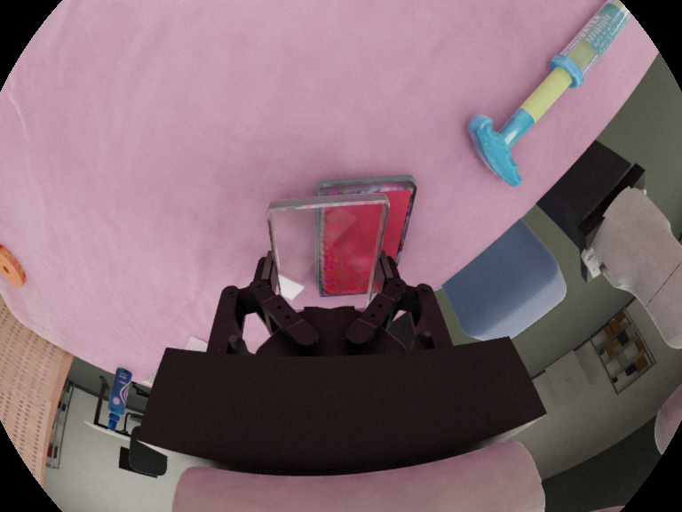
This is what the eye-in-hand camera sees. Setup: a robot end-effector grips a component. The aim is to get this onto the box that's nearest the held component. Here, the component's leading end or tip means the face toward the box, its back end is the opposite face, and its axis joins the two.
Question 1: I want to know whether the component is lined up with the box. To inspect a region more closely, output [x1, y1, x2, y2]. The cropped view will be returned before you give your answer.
[150, 80, 460, 390]
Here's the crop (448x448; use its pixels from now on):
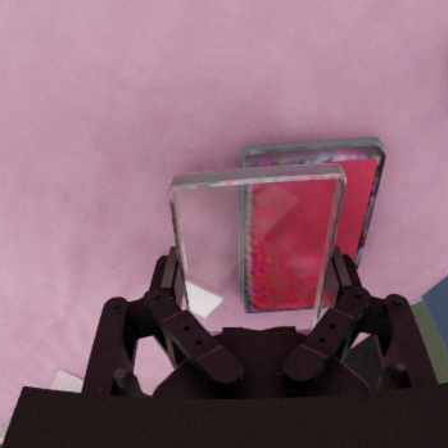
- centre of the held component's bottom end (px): (253, 264)
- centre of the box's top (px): (306, 246)
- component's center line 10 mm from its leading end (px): (254, 277)
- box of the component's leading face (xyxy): [166, 163, 343, 333]
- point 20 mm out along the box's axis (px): (312, 270)
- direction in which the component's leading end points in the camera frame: [-0.07, -0.68, 0.73]
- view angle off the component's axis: 44°
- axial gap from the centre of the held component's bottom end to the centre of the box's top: 16 mm
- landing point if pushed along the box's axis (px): (251, 246)
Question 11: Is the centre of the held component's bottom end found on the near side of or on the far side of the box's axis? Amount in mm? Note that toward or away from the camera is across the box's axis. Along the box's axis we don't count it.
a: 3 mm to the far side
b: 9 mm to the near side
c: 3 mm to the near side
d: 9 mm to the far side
b
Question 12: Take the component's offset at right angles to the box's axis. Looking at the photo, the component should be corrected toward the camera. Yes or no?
No
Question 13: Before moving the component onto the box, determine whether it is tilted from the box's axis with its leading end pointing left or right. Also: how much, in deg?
3° right
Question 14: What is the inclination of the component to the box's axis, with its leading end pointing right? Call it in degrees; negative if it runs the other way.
3
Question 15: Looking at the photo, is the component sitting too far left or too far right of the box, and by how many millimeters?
Too far left, 31 mm
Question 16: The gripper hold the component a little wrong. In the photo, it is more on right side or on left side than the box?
Left side
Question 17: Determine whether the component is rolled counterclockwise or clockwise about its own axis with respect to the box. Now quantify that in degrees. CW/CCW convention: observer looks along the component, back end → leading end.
0°
